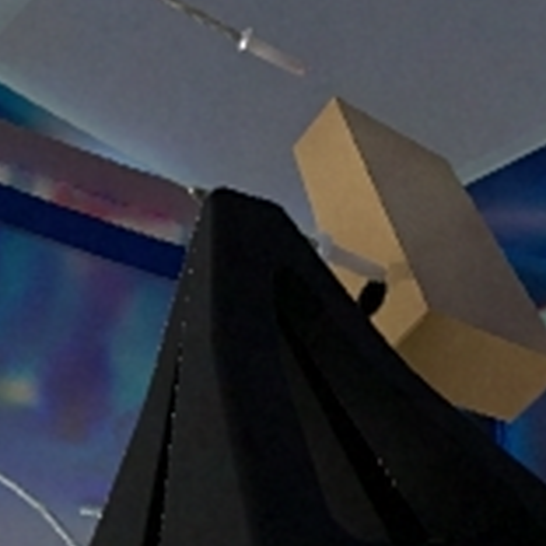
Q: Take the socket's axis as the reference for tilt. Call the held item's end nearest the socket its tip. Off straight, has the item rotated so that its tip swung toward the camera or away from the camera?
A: Away from the camera

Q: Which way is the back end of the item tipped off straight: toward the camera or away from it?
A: The back end is tipped toward the camera.

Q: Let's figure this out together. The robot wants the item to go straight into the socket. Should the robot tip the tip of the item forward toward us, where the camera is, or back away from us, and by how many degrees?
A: Forward toward us, 13 degrees.

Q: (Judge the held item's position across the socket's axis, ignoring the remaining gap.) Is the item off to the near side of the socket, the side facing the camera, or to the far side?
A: near

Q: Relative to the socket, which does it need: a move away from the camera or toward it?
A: away

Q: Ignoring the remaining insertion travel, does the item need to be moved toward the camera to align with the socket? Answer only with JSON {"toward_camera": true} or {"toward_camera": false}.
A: {"toward_camera": false}

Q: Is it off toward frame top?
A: Yes

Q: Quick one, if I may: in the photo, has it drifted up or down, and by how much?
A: Up, 4.5 mm

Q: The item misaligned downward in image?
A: No
